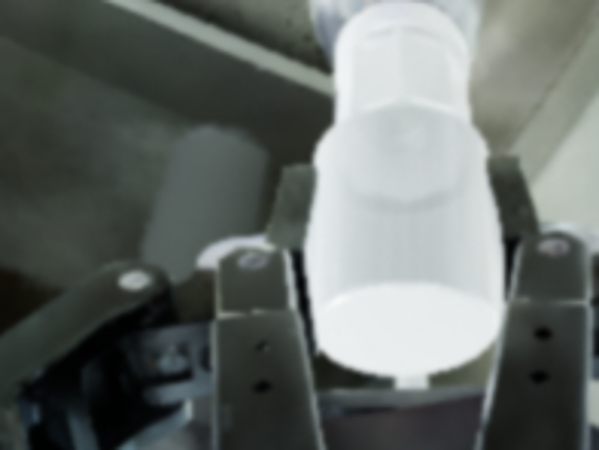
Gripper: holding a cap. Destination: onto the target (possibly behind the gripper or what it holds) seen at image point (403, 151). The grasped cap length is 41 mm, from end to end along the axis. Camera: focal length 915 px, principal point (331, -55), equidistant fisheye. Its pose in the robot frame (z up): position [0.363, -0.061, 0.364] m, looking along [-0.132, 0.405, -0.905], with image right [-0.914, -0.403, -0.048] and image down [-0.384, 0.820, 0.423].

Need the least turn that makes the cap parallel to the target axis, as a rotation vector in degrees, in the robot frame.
[9, 5, 0]

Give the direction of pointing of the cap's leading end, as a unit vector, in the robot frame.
[0.08, -0.15, -0.99]

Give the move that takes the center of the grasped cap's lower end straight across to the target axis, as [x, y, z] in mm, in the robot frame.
[-1.2, 1.2, 0.0]

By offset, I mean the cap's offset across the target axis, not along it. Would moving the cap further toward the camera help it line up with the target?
No

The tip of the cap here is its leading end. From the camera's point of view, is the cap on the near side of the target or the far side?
The near side.

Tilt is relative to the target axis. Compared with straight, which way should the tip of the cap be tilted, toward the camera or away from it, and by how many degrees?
Away from the camera, 10°
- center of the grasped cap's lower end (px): (401, 164)
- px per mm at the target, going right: 4.7
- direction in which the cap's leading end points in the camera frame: [0.03, -0.57, 0.82]
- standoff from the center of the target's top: 6.6 mm
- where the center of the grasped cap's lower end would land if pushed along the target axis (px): (400, 145)
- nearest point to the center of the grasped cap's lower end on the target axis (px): (403, 170)
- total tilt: 10°
